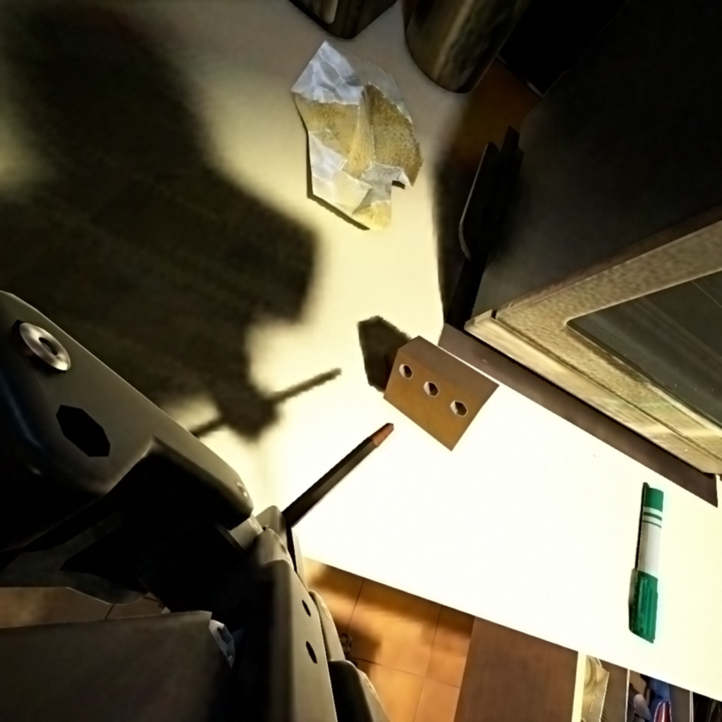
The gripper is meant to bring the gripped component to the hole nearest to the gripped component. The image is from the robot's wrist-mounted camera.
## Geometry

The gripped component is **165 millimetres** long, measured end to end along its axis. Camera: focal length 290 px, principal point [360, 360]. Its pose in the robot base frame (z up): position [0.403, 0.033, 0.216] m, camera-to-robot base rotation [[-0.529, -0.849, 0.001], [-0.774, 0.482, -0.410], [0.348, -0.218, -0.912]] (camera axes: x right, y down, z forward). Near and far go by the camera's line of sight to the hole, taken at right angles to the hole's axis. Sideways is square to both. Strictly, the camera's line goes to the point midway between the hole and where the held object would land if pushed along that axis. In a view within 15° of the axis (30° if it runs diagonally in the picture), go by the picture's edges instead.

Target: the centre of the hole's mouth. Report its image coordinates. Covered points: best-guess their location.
[431, 389]
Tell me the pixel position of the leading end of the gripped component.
[393, 423]
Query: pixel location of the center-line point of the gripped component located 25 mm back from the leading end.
[362, 452]
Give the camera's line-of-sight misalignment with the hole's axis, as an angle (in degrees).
45
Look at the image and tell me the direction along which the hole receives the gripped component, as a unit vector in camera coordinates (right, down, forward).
[0.67, -0.42, 0.61]
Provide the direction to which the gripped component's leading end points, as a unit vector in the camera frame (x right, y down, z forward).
[0.68, -0.42, 0.60]
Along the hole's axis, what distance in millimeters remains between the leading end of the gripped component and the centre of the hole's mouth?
35 mm
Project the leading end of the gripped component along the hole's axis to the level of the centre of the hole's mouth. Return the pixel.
[427, 392]
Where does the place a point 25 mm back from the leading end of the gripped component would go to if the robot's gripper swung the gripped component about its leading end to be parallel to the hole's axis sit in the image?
[362, 452]
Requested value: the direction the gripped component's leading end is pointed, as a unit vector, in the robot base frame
[0.00, -0.97, -0.22]
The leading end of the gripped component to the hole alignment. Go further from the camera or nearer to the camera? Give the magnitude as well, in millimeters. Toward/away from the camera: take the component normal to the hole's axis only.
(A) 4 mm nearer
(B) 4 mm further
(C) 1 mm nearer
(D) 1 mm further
A
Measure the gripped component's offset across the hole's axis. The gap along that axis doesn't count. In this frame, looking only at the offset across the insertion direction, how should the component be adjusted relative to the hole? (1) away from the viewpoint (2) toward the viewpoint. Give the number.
2
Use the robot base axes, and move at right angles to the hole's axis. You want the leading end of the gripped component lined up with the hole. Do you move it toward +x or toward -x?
+x
